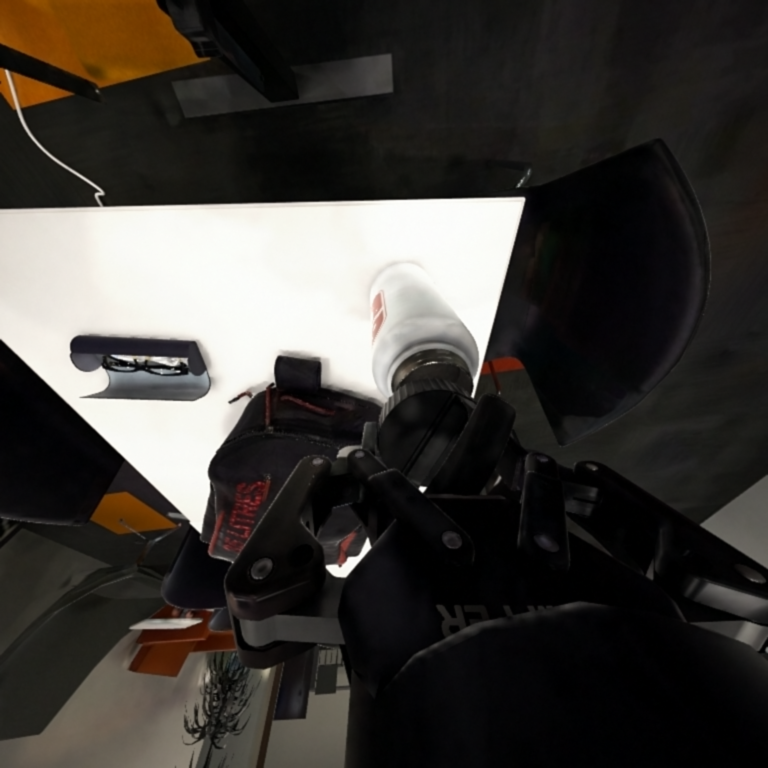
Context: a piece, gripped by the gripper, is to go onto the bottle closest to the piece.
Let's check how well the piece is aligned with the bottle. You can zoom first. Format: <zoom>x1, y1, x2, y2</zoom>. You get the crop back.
<zoom>300, 290, 580, 570</zoom>
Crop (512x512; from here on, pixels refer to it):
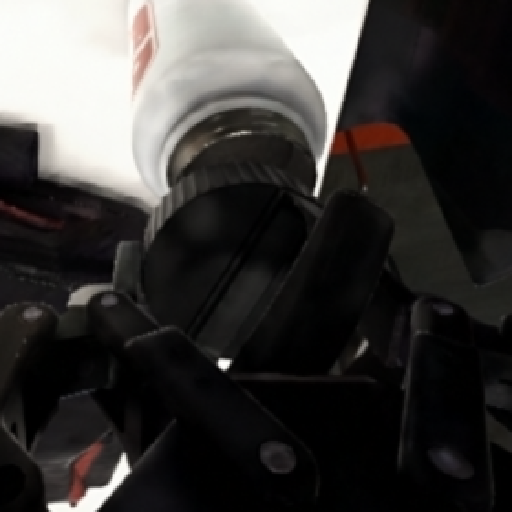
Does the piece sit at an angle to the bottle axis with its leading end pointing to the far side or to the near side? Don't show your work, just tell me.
far side
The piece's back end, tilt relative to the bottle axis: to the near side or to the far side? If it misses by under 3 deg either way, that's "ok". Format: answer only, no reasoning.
near side
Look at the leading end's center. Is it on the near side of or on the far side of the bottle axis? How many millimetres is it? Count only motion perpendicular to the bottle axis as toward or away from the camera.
7.5 mm to the far side
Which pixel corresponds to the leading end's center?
[234, 245]
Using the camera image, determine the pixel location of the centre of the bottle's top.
[245, 191]
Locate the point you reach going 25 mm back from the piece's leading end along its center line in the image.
[247, 282]
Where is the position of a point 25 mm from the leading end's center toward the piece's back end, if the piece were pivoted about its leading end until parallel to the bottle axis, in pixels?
[248, 299]
